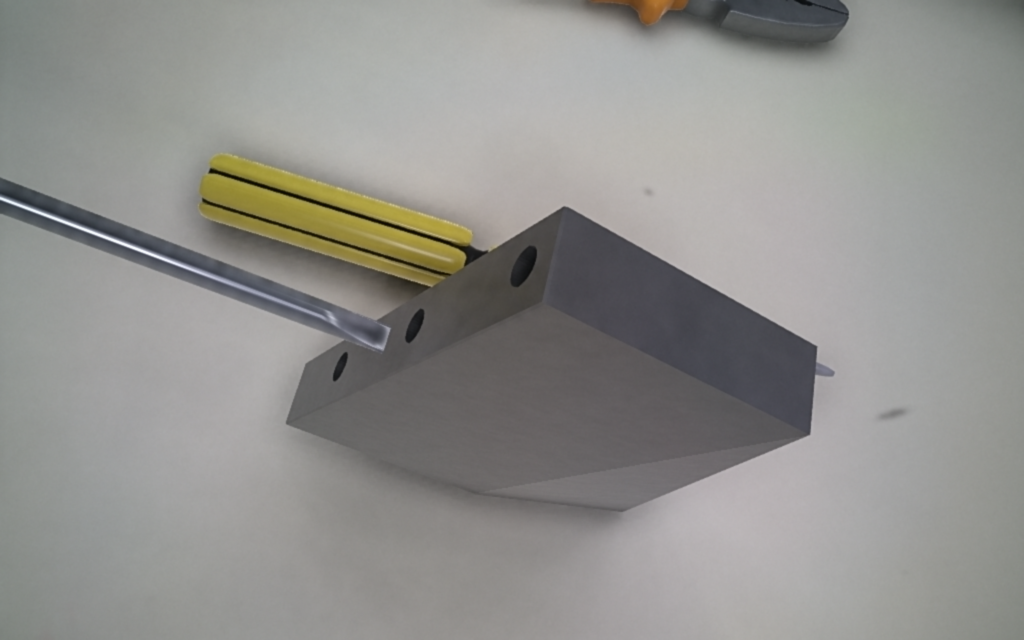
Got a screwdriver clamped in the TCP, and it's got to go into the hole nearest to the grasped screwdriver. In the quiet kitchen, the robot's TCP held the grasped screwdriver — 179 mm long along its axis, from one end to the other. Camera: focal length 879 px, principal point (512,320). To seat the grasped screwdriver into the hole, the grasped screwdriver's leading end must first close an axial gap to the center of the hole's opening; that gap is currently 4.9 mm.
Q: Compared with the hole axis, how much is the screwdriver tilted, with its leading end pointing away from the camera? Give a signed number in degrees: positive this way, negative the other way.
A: -6.1
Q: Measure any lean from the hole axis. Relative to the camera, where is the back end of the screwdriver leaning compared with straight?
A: Away from the camera
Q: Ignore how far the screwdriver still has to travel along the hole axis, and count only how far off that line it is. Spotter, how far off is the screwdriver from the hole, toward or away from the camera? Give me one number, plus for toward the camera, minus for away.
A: +3.7 mm
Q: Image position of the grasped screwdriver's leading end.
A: (386,339)
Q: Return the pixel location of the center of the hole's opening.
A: (414,325)
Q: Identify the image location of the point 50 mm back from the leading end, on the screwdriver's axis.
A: (81,225)
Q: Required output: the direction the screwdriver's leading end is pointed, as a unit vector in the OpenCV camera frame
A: [0.88, 0.35, 0.32]
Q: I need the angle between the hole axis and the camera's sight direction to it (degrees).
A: 71.0 degrees
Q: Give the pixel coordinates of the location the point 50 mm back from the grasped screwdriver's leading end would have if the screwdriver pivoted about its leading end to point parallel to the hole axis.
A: (85,209)
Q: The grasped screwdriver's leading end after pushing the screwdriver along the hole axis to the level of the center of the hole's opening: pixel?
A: (411,350)
